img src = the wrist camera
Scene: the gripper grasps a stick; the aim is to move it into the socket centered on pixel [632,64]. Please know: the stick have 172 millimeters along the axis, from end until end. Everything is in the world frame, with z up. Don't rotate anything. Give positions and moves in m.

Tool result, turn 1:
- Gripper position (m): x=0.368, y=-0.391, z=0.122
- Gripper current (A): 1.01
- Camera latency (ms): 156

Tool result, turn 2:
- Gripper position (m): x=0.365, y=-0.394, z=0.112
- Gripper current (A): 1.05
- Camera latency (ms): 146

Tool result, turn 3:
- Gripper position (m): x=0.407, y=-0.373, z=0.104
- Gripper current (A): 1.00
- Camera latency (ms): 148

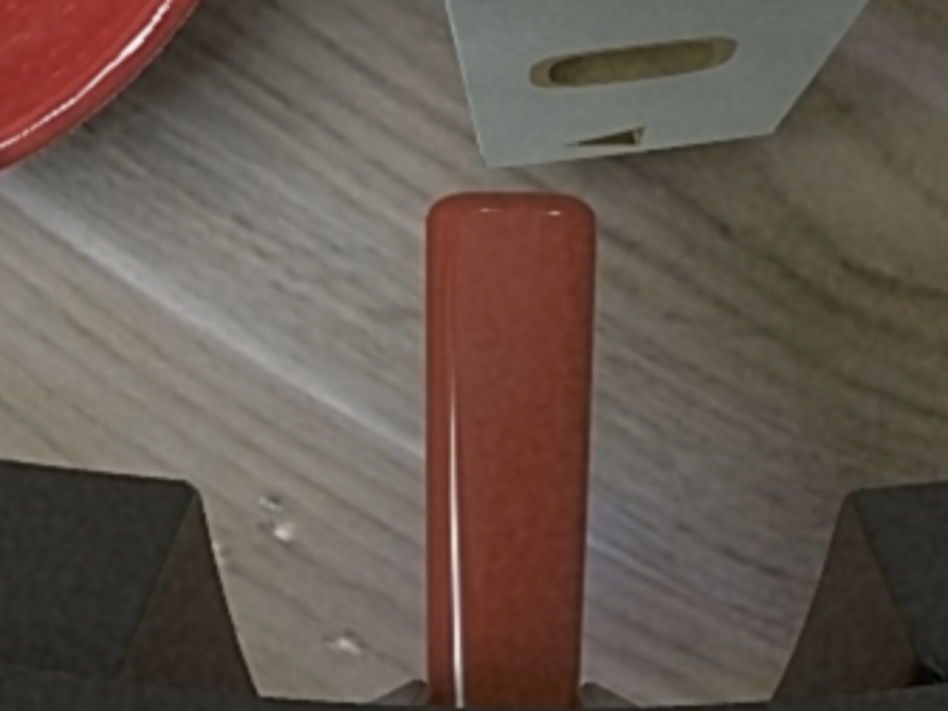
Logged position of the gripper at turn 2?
x=0.365, y=-0.394, z=0.112
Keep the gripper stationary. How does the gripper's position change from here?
x=0.000, y=0.000, z=0.000
